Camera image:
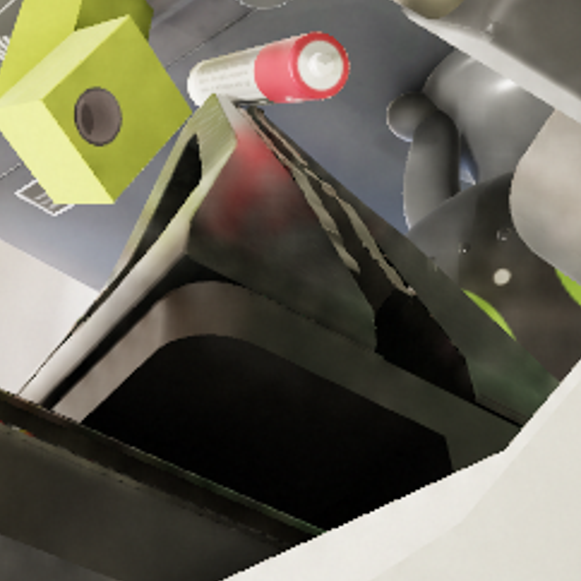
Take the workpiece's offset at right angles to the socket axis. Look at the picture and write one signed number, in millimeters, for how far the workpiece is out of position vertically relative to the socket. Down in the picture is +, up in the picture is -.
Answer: -2.7 mm
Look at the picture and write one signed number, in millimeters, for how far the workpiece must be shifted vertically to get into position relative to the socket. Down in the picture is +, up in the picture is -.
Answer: +2.7 mm
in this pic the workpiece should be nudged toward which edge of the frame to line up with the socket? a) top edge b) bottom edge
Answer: b
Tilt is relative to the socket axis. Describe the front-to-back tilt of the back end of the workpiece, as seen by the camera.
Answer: Leaning toward the camera
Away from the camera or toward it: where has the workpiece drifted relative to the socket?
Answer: Away from it
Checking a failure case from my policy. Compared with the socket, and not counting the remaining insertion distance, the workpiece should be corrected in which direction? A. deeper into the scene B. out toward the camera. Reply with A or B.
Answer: B
